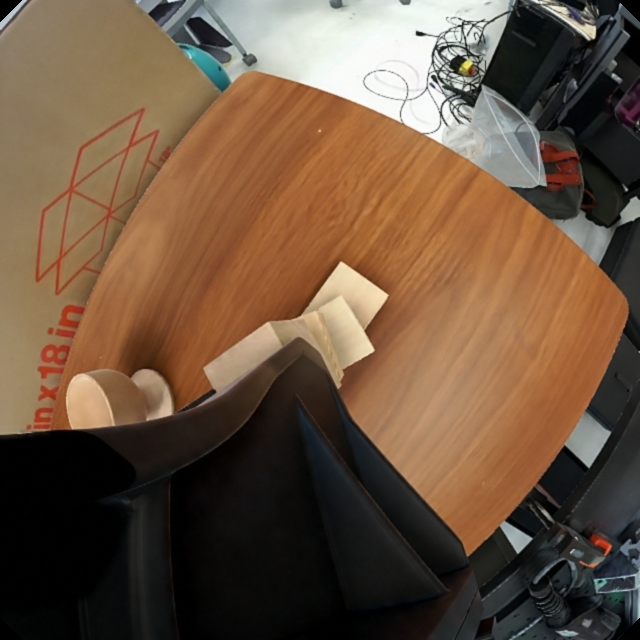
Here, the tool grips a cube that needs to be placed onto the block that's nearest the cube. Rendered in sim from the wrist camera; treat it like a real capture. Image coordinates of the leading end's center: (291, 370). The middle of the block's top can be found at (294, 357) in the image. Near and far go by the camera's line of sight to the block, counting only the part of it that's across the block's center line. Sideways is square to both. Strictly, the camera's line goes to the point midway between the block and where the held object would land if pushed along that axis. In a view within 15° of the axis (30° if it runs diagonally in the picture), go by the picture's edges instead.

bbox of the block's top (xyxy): [251, 309, 341, 402]
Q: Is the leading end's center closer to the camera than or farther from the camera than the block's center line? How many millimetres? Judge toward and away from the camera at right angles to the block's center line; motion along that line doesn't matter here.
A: farther, 2.7 mm
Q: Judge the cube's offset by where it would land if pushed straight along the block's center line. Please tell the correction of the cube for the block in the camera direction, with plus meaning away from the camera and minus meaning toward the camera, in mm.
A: -2.7 mm
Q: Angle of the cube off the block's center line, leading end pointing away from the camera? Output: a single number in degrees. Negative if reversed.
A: -9
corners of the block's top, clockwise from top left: (251, 334), (316, 309), (341, 381), (274, 402)
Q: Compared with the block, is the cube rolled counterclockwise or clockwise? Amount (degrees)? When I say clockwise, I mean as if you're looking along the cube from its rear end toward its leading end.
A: counterclockwise, 11°
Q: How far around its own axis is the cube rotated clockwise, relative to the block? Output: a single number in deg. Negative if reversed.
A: -11
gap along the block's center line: 2.7 mm
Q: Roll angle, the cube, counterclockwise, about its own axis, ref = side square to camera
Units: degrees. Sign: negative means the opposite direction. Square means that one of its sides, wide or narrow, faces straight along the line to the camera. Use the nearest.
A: 3
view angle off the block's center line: 15°
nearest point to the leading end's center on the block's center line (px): (293, 358)
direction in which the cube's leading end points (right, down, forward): [0.30, -0.04, 0.95]
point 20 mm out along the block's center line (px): (280, 362)
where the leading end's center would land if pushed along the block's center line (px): (293, 369)
